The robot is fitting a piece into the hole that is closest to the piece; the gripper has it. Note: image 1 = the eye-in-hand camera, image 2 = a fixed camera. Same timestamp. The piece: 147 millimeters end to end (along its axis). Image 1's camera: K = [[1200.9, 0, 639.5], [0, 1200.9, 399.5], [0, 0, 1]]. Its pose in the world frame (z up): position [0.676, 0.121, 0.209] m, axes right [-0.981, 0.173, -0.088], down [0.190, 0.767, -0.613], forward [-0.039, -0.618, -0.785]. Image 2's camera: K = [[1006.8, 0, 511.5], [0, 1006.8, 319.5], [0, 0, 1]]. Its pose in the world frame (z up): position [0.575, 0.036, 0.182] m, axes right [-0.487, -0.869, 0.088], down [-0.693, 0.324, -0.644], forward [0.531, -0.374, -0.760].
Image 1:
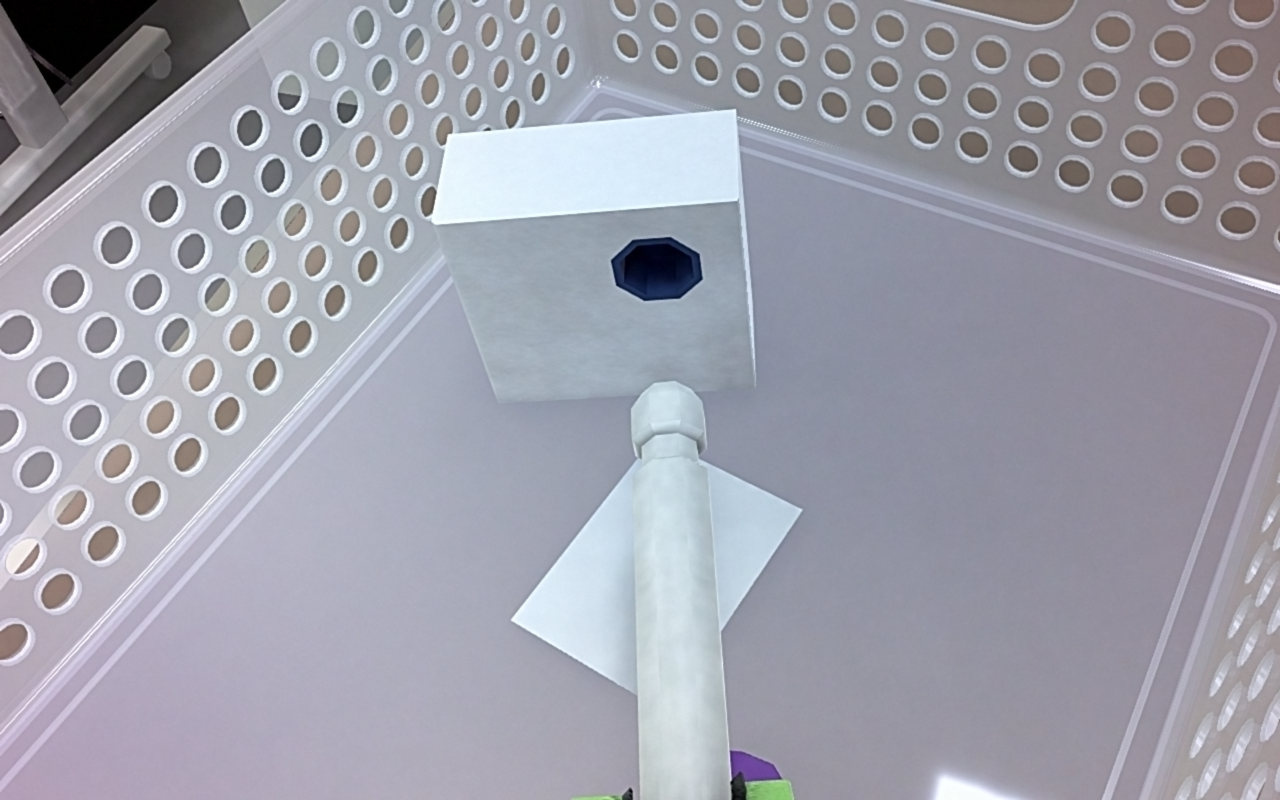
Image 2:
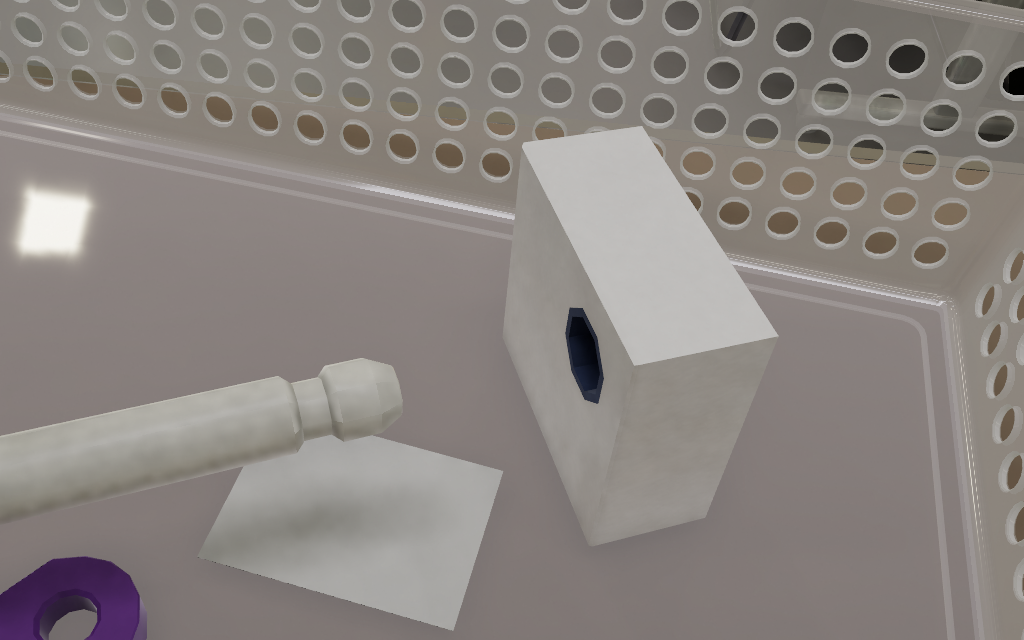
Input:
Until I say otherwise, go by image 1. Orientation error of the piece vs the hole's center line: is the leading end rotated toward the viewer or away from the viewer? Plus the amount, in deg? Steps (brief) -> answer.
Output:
If it were straight, the piece would be seen about 52° from end-on
It's seen about 50° from end-on
Its rear end leans 52 - 50 = 2° toward the viewer, so its leading end points away from the viewer
=> Away, 2°
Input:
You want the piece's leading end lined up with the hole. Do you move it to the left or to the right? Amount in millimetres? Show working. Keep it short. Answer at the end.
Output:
Leading end at [667, 396], hole at [657, 269]
Gap along the axis ≈ 34.7 mm
Pushed straight in, it lands at [669, 251]
Its miss has a component of 12.3 px to the right
Scale that way ≈ 5.26 px/mm
Offset = 12.3 / 5.26 = 2.3 mm
=> Left, 2.3 mm
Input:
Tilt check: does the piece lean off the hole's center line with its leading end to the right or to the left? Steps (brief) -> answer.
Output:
Leading end at [667, 396]
50 mm back along its center line: [680, 662]
If it were straight, that would be at [662, 667]
The difference has a component of 17.5 px to the right
At about 6.91 px/mm, that's 17.5 / 6.91 = 2.5 mm
Its rear end leans asin(2.5 / 50) = 3° that way, so its leading end points to the left
=> Left
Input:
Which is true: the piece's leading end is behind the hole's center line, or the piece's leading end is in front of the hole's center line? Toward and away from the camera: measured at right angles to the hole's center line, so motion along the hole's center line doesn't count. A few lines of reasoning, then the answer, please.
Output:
Image 1: leading end at [667, 396], hole at [657, 269]
Image 2: leading end at [395, 389], hole at [583, 355]
Let g be the gap along the axis, d the offset away from image 1's camera, and s the offset to the right in image 1
s ≈ 2.3 mm
In image 1 it looks 21.4 mm out along the axis: 0.72 g + 0.69 d = 21.4
In image 2 it looks 31.1 mm out along the axis: 0.95 g + 0.28 d - 0.16 s = 31.1
Solving: g = 34.6 mm, d = -5.1 mm
=> In front
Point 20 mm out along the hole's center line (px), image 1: [655, 349]
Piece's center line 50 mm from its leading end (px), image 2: [68, 464]
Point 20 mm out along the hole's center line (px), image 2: [475, 376]
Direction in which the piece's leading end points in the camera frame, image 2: [0.93, -0.20, 0.31]
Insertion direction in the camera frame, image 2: [0.95, -0.18, 0.26]
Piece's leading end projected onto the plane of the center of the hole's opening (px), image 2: [593, 349]
